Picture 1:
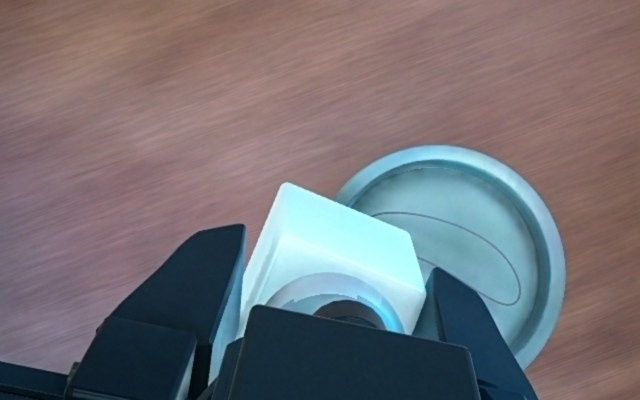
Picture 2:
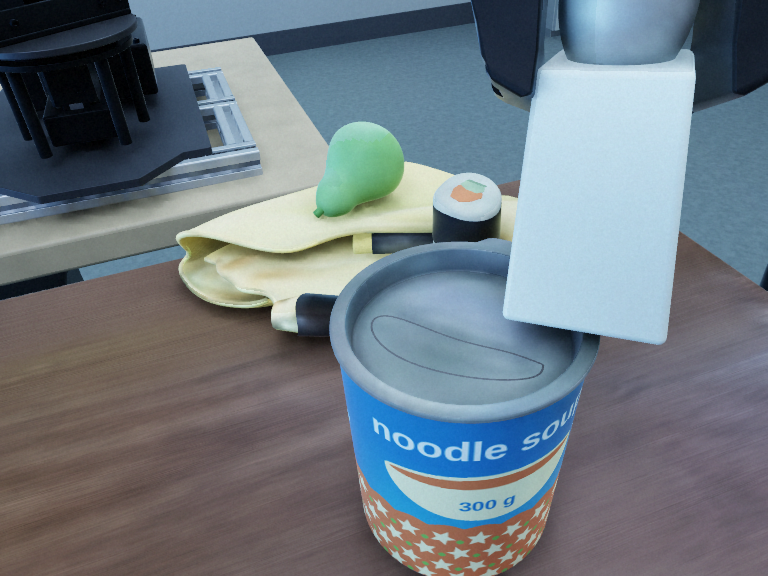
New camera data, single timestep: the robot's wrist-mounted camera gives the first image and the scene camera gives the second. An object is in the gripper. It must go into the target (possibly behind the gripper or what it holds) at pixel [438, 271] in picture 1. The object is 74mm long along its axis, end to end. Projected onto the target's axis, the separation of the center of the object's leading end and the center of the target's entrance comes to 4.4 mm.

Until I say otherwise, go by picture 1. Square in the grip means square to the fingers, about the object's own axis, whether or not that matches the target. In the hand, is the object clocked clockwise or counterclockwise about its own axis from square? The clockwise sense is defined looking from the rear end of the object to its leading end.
clockwise
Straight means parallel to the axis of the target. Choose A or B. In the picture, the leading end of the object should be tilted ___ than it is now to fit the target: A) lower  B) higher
A
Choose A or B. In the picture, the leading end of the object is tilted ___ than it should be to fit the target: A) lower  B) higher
B
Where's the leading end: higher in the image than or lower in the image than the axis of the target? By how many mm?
lower, 0.2 mm
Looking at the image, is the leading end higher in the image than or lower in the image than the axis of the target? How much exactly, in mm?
lower, 0.2 mm
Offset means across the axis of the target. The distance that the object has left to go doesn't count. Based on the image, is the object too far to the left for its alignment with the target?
Yes
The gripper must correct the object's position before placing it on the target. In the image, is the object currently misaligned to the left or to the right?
To the left
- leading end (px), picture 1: (319, 273)
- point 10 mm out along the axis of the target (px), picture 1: (446, 272)
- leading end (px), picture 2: (589, 295)
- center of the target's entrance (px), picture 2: (461, 314)
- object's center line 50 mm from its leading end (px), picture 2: (616, 83)
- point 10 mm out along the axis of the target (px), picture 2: (462, 282)
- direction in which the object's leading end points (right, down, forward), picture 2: [0.05, 0.88, 0.47]
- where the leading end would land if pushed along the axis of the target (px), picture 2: (586, 309)
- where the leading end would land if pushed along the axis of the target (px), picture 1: (319, 272)
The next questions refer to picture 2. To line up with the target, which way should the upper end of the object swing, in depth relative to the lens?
Toward the lens
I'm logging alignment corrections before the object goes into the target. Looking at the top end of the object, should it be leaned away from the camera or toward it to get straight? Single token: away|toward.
toward
